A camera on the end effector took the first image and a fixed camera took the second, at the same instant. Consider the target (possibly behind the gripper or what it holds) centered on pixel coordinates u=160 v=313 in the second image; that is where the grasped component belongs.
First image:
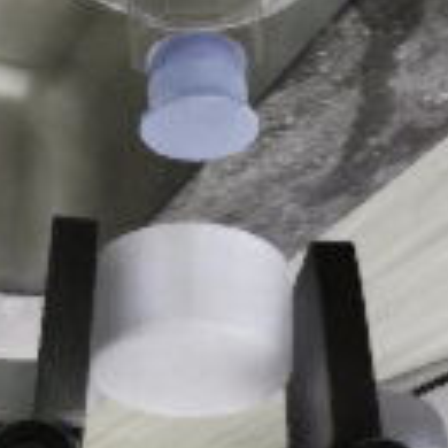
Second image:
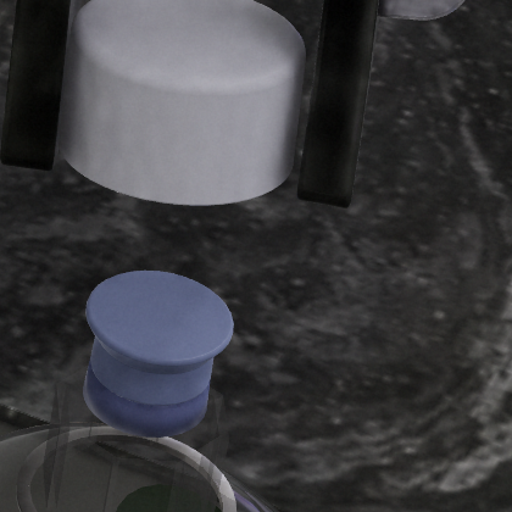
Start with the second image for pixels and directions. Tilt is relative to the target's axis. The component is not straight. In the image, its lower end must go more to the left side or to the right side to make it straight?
left
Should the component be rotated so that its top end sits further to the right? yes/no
yes
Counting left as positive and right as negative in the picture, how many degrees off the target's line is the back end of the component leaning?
3°
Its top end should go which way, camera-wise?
Toward the camera.
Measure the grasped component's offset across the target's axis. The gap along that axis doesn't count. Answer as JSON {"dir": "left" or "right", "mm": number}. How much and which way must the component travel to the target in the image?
{"dir": "right", "mm": 2.0}
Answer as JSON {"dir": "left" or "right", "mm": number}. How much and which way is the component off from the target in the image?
{"dir": "left", "mm": 2.0}
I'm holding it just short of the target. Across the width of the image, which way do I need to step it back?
To the right.
